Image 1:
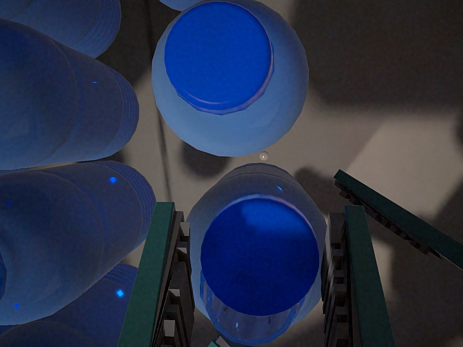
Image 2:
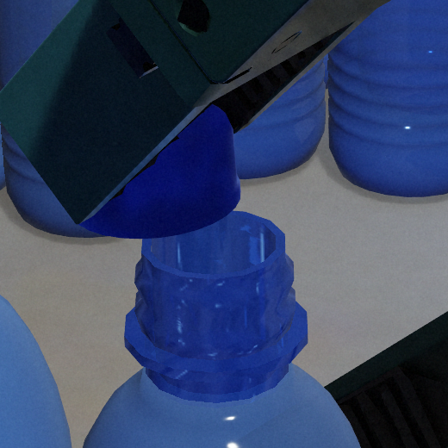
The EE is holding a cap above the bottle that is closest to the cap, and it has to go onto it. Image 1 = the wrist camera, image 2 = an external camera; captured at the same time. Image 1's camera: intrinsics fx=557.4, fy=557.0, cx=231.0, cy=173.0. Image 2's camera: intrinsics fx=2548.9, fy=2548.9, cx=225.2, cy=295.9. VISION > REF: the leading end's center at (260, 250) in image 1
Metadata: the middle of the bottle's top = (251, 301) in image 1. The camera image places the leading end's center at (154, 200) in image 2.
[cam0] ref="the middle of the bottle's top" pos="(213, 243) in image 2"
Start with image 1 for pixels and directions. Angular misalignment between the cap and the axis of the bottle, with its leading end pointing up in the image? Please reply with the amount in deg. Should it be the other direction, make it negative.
-4
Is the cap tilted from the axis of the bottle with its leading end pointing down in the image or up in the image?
down
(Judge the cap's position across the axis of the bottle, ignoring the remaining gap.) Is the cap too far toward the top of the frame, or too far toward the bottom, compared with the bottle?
Too far toward the top
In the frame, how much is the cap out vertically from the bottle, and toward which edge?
14.1 mm, toward the top edge
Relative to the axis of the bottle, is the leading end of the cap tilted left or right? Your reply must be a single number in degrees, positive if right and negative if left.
0
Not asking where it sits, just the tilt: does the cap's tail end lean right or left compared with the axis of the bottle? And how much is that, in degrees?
0°
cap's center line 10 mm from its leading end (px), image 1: (259, 256)
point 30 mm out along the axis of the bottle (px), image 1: (248, 342)
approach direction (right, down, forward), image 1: [0.06, -0.06, 1.00]
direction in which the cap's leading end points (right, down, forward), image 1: [0.06, 0.01, 1.00]
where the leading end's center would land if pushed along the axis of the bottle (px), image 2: (155, 215)
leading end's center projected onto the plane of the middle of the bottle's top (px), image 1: (260, 248)
